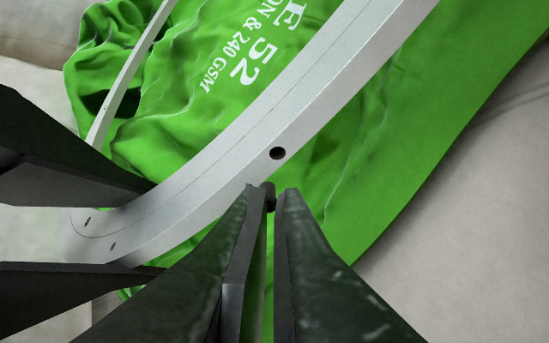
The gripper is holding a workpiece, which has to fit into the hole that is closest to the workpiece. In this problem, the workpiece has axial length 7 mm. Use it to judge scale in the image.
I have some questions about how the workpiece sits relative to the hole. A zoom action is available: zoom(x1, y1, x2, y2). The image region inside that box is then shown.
zoom(210, 130, 320, 240)
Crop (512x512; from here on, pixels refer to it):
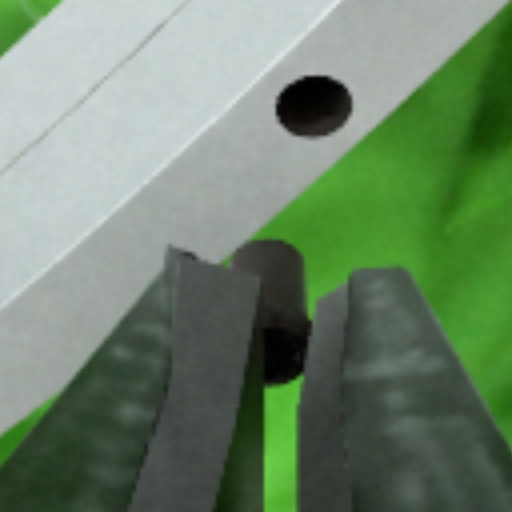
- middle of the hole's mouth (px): (314, 107)
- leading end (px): (266, 268)
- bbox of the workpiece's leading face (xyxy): [228, 238, 305, 297]
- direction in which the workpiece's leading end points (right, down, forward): [-0.03, -0.62, 0.78]
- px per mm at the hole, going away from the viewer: 14.0
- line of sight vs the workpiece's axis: 41°
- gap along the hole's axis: 11.7 mm
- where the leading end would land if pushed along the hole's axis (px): (251, 136)
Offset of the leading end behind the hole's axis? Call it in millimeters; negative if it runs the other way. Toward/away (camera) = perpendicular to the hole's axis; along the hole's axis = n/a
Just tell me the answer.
1.5
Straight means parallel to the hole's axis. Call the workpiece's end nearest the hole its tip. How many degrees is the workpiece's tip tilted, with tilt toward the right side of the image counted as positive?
3°
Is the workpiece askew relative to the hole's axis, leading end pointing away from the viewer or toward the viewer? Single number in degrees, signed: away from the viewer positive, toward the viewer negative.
1
